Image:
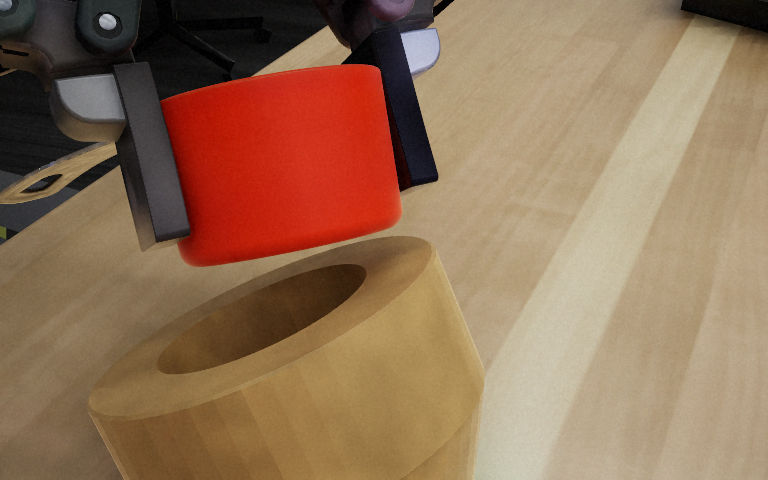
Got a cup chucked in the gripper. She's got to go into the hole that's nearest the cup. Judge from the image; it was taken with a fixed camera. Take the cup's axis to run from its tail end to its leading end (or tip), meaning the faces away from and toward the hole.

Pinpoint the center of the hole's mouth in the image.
(262, 315)

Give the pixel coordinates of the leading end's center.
(295, 245)

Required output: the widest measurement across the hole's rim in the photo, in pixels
231 px

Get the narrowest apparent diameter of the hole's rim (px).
56 px

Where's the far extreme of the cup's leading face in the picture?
(287, 241)

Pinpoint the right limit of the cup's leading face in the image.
(401, 223)

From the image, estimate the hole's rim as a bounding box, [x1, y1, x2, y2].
[157, 263, 365, 374]

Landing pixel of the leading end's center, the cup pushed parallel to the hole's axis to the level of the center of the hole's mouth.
(317, 294)

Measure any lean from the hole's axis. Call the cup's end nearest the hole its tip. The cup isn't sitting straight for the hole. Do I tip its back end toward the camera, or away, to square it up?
Toward

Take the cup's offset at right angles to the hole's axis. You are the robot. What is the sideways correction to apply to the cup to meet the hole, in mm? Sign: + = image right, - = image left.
-13 mm

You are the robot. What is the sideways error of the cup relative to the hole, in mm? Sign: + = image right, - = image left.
+13 mm

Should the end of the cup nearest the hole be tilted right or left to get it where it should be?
right

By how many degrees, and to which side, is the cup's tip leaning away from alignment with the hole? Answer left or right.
13 degrees, left

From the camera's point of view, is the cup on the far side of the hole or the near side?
The near side

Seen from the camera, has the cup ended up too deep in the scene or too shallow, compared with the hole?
Too shallow
